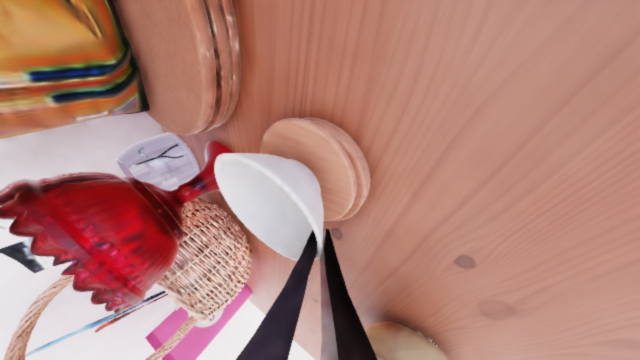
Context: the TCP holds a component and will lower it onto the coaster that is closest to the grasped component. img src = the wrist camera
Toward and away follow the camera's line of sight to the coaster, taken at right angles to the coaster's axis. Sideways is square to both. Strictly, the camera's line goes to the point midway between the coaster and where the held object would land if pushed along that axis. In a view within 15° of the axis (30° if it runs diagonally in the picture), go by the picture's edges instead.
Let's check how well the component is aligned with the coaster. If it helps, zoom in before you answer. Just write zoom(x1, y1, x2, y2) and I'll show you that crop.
zoom(210, 30, 420, 240)
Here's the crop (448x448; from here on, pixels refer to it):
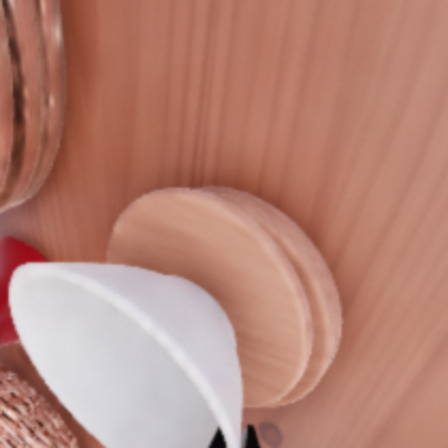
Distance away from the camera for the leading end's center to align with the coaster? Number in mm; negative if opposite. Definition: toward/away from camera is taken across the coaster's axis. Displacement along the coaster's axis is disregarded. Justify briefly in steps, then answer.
Leading end at (189, 323), coaster at (194, 313)
Gap along the axis ≈ 3.3 mm
Pushed straight on, it lands at (194, 318)
Its miss has a component of 2.9 px farther from the camera
Scale that way ≈ 1.75 px/mm
Offset = 2.9 / 1.75 = 1.7 mm
Answer: -1.7
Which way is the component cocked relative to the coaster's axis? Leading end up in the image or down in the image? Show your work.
Leading end at (189, 323)
30 mm back along its center line: (132, 377)
If it were straight, that would be at (130, 372)
The difference has a component of 4.8 px down in the image
At about 3.2 px/mm, that's 4.8 / 3.2 = 1.5 mm
Its back end leans asin(1.5 / 30) = 3° that way, so its leading end points up in the image
Answer: up
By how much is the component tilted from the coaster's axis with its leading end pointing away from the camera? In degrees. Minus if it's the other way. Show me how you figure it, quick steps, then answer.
If it were straight, the component would be seen about 52° from end-on
It's seen about 55° from end-on
Its back end leans 55 - 52 = 3° farther from the camera, so its leading end points closer to the camera
Answer: -3
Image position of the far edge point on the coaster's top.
(145, 354)
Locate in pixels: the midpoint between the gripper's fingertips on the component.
(235, 426)
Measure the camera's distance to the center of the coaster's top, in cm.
15.1 cm
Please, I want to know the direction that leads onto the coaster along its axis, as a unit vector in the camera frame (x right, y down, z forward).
[0.53, -0.50, 0.69]
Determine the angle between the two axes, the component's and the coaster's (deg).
5°
